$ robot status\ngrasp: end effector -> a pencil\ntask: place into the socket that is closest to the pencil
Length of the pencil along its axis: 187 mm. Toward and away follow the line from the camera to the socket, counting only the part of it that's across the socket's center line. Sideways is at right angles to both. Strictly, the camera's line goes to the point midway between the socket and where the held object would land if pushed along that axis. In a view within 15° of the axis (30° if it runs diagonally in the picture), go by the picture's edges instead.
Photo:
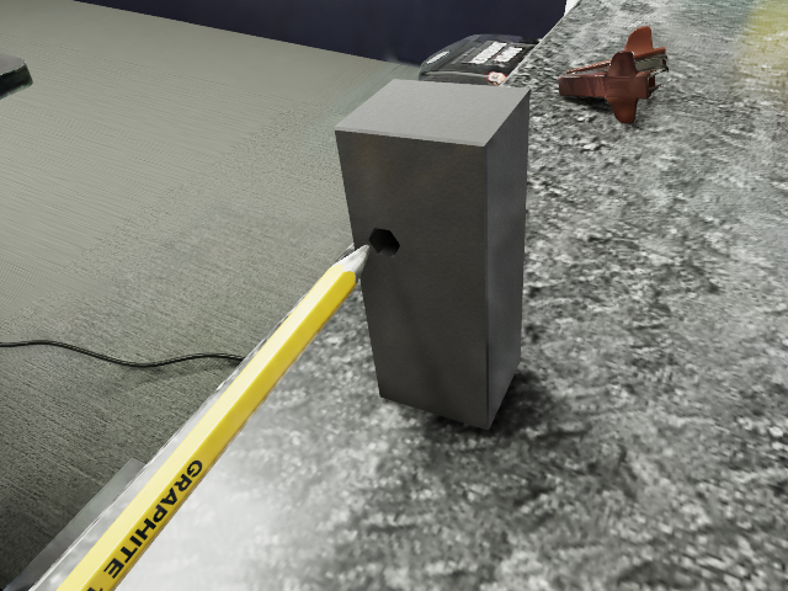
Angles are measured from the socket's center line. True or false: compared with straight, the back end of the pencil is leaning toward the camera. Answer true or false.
false
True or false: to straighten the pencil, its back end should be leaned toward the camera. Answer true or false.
true
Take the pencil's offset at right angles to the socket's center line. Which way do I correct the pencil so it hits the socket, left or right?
right
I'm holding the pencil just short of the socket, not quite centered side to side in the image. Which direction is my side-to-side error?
Leftward.
